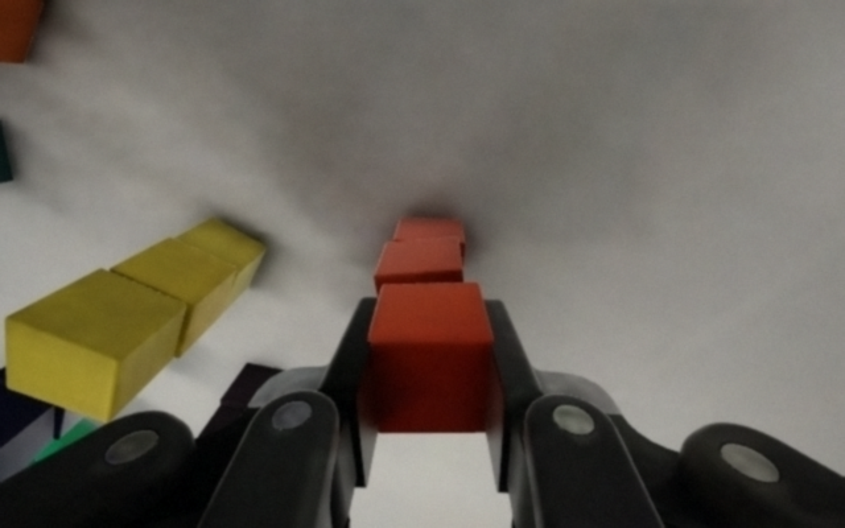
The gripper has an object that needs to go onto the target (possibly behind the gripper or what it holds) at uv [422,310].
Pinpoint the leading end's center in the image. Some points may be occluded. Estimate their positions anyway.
(431, 323)

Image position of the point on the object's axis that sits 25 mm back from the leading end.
(431, 389)

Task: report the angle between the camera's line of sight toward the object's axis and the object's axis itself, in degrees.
33.7°

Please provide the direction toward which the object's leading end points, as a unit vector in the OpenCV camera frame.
[0.03, -0.41, 0.91]

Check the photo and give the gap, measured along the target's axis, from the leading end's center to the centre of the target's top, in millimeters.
7.1 mm

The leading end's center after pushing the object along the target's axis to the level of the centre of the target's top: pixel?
(432, 308)

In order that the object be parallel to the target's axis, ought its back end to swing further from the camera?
Yes

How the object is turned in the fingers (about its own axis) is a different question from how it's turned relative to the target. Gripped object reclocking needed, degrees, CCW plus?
-2.2°

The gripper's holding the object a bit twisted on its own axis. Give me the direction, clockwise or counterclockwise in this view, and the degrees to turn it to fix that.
Clockwise, 2.2°

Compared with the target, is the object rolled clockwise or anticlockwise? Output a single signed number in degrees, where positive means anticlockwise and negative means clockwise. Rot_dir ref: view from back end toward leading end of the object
-4.0

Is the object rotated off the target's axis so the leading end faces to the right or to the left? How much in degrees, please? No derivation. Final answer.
Left, 1.1°

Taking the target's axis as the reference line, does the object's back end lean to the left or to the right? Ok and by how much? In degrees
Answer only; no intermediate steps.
Right, 1.1°

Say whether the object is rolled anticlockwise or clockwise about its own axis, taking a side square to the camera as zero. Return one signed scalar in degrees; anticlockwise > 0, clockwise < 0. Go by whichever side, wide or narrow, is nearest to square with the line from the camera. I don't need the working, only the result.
+1.9
